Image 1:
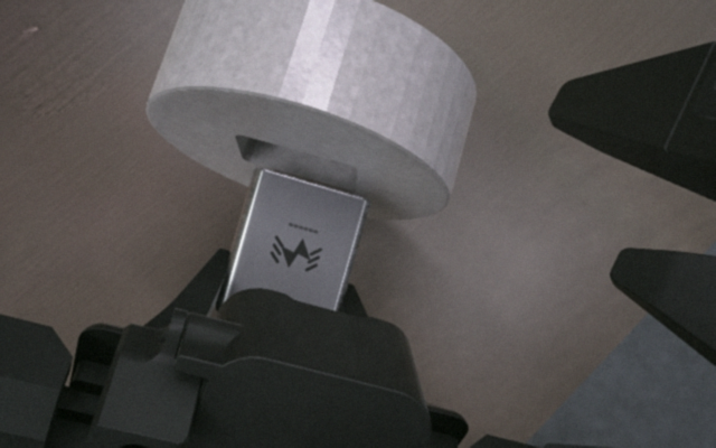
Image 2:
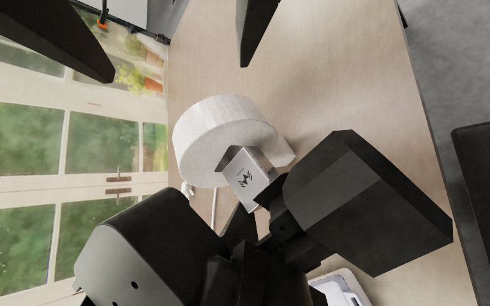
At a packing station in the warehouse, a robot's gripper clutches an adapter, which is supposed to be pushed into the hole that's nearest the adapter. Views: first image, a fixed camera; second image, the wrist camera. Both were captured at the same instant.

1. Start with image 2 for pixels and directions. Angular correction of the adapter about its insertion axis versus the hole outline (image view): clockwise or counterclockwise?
counterclockwise

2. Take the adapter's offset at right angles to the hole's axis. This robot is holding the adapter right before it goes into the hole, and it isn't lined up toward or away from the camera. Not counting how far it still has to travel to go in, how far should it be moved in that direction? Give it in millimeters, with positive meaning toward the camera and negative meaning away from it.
-2.6 mm

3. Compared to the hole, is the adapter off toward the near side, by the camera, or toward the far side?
Toward the near side, 2.6 mm.

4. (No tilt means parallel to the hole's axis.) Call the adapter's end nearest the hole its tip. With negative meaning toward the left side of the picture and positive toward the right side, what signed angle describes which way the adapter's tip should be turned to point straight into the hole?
+10°

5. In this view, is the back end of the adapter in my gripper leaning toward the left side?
No

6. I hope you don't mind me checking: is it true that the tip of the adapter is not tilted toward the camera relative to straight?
No

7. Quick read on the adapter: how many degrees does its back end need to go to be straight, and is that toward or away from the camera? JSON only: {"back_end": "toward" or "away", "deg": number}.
{"back_end": "toward", "deg": 10}

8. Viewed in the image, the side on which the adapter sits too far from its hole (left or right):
Right

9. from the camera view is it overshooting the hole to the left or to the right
to the right

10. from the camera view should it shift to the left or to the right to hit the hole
to the left
